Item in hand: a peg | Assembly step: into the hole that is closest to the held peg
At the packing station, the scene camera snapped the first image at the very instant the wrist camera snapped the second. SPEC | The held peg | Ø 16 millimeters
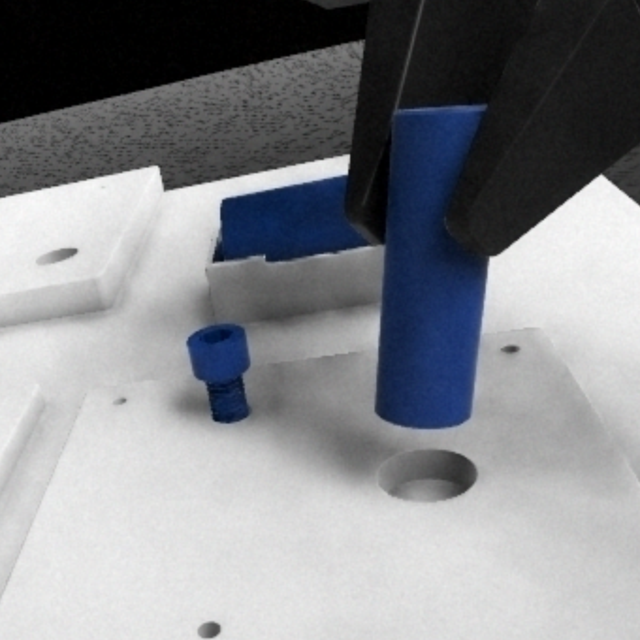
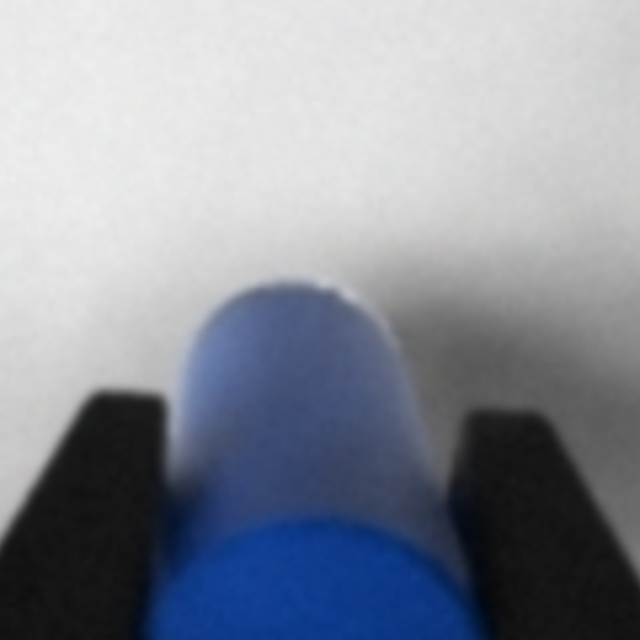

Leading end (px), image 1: [422, 413]
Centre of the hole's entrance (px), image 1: [425, 473]
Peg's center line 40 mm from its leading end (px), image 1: [443, 172]
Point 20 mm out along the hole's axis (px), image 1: [420, 377]
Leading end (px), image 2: [294, 394]
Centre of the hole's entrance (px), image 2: [295, 391]
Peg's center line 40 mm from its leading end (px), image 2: [309, 614]
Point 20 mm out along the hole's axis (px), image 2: [299, 407]
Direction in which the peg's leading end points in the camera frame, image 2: [0.01, -0.16, 0.99]
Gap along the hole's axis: 13.1 mm
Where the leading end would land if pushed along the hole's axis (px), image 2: [291, 385]
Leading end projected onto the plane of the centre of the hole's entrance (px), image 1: [425, 475]
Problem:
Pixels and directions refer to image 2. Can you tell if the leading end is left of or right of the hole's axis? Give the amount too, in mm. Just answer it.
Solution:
Left, 0.3 mm
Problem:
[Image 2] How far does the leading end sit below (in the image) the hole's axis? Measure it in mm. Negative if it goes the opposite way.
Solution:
-0.5
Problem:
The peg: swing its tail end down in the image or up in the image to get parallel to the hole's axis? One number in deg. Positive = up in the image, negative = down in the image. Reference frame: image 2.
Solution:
+12
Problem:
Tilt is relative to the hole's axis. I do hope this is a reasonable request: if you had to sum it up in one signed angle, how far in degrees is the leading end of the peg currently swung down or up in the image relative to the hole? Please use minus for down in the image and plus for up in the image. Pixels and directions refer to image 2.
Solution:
+12°
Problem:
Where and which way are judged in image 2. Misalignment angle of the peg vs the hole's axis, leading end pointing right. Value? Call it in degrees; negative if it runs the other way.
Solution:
0
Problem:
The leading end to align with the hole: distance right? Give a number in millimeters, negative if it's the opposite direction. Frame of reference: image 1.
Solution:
+0.1
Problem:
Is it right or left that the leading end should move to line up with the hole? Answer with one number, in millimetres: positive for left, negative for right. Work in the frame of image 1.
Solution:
-0.1
